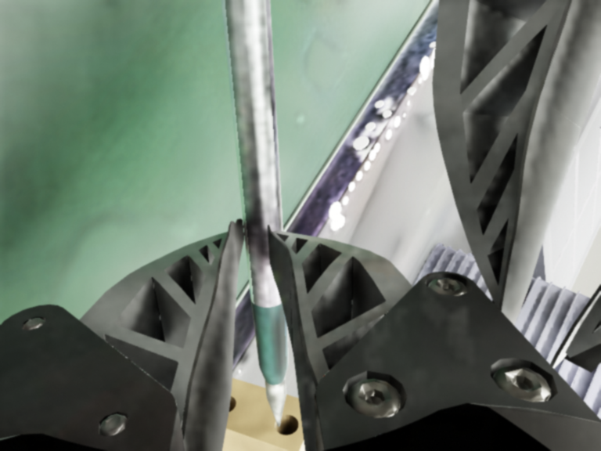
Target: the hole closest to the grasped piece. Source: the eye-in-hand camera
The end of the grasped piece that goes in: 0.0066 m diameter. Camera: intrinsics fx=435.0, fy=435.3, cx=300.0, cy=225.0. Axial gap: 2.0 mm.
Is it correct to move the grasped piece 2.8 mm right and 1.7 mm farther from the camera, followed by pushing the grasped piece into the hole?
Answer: Yes. It's already straight, so go ahead.
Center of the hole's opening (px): [286, 424]
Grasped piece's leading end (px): [278, 425]
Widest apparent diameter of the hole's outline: 24 px
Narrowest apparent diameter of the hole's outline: 20 px
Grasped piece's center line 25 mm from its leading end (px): [274, 371]
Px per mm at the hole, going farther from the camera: 2.4
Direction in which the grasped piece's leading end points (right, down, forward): [0.03, 0.90, 0.43]
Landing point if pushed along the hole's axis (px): [278, 429]
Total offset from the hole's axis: 3.3 mm
